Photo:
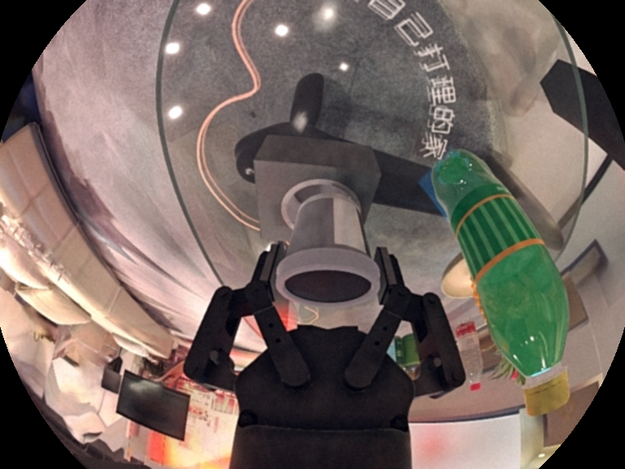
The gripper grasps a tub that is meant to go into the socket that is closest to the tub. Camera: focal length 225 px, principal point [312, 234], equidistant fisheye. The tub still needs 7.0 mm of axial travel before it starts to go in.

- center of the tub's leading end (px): [329, 214]
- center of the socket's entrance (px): [320, 212]
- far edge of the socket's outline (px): [320, 235]
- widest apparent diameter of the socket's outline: 69 px
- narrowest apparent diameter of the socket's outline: 51 px
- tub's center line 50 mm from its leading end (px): [328, 267]
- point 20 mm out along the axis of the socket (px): [320, 229]
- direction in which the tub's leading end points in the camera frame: [0.06, -0.79, 0.61]
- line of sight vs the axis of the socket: 42.1°
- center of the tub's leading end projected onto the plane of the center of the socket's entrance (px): [329, 209]
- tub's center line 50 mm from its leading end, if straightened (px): [328, 264]

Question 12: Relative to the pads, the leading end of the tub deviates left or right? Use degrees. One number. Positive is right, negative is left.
0.0

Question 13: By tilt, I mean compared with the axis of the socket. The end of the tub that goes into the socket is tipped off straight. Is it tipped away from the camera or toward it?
toward

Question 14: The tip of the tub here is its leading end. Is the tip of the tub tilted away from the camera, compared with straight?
No
